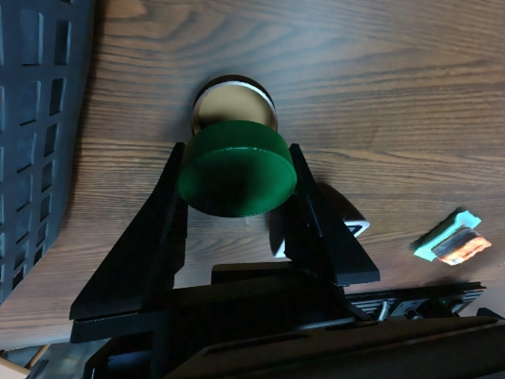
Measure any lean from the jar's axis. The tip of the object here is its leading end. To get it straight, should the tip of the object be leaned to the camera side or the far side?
Lean it 19.8° to the far side.

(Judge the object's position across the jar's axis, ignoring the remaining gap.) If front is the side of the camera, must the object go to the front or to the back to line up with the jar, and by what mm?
To the front, 18.6 mm.

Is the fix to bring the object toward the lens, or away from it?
Toward the lens, 18.6 mm.
